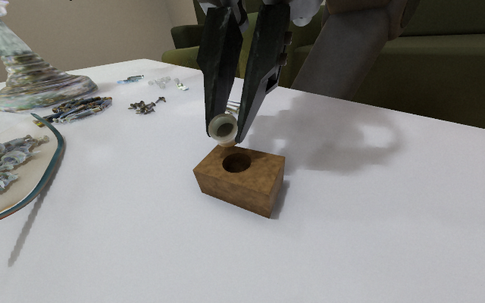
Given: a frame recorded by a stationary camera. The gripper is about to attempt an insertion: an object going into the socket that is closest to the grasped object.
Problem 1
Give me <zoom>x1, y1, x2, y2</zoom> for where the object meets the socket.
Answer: <zoom>200, 100, 300, 200</zoom>
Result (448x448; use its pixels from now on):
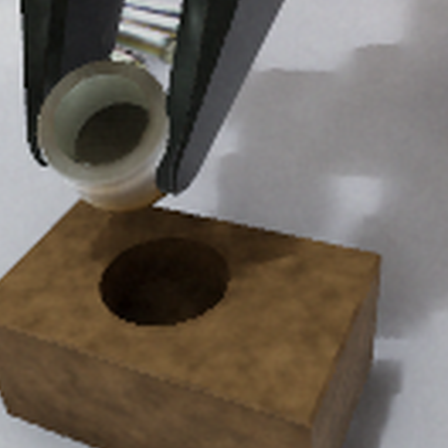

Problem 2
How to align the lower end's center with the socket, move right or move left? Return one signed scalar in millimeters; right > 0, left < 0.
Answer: 1.6

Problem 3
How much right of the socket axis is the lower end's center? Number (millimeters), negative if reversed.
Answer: -1.6

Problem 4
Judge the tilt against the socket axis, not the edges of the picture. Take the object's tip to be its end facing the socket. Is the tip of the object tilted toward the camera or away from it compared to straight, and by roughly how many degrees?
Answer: Away from the camera, 32°

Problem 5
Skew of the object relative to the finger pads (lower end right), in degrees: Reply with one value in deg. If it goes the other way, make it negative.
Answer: 0

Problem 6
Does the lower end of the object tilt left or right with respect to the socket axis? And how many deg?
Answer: 12° right

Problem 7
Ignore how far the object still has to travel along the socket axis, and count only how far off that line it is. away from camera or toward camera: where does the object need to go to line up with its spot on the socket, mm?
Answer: toward camera, 9.7 mm

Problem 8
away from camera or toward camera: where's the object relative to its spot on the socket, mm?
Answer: away from camera, 9.7 mm

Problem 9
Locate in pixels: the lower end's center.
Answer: [131, 161]

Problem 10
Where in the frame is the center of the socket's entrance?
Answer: [164, 278]

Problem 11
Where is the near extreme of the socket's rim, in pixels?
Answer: [172, 324]

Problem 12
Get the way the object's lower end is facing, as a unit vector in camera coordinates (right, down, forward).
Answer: [0.20, 0.30, 0.93]

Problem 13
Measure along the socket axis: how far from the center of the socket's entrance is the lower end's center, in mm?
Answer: 11.1 mm

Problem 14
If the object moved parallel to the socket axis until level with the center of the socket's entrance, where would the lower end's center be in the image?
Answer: [143, 233]
